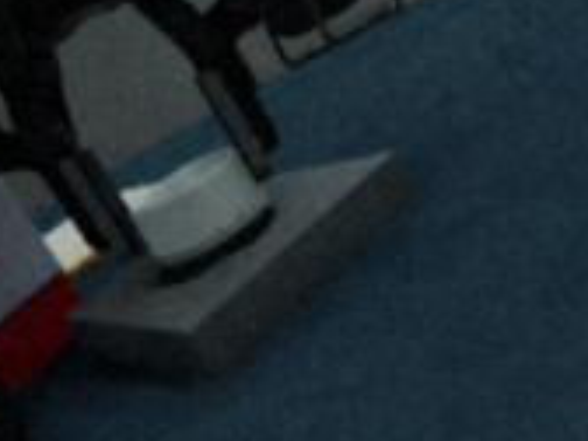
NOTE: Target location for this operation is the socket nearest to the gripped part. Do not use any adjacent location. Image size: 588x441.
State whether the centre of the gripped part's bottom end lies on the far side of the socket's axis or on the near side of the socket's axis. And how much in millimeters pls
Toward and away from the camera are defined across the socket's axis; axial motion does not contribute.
Can't tell exactly from this view: somewhere between 2.0 mm to the far side and 20.0 mm to the far side. A closer look or another angle would help.
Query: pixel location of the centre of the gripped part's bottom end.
(213, 229)
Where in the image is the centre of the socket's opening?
(216, 244)
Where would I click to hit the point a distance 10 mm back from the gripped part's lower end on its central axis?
(197, 203)
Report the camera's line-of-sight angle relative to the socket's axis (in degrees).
75
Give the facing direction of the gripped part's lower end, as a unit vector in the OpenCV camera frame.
[0.51, 0.83, 0.23]
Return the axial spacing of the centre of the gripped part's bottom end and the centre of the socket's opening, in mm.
2.9
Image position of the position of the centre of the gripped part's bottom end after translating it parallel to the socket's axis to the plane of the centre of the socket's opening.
(218, 236)
